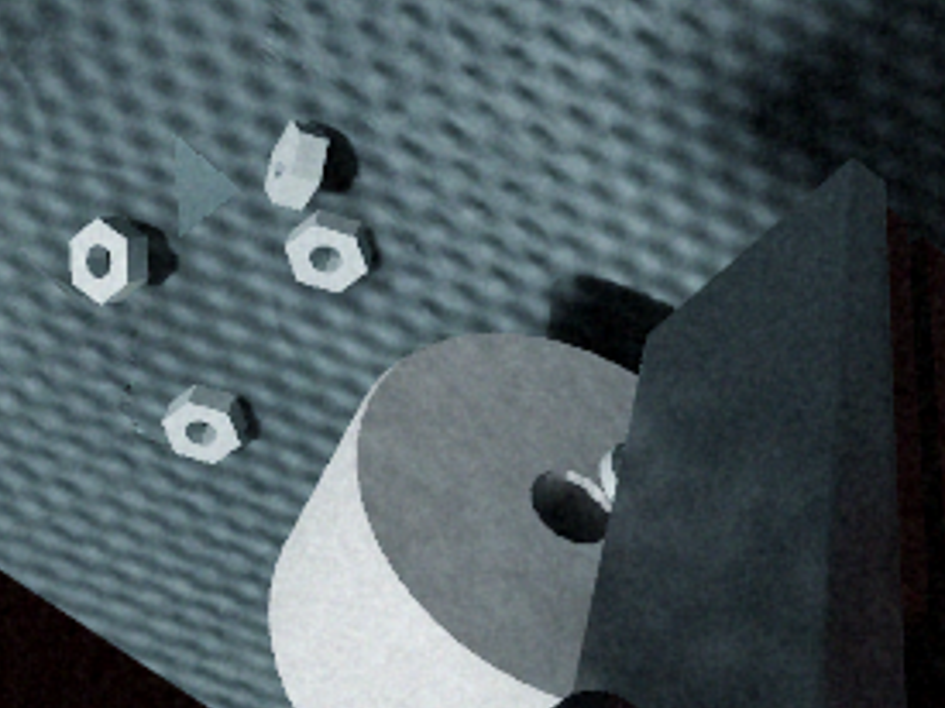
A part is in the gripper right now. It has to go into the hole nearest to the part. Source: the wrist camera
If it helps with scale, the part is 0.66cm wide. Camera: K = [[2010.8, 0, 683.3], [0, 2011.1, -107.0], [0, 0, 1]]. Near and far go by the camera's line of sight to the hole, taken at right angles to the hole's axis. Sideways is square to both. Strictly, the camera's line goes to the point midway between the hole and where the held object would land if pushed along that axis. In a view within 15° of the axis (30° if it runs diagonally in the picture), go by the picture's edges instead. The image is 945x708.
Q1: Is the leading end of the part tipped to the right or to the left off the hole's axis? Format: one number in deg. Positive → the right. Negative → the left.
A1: -16
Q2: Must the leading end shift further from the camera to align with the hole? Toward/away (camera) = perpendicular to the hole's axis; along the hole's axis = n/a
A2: Yes
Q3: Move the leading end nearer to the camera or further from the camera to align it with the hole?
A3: Further
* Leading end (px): [620, 493]
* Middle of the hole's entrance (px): [572, 506]
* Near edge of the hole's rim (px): [554, 533]
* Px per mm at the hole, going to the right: 11.6
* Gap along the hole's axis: 7.6 mm
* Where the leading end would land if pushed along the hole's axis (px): [581, 552]
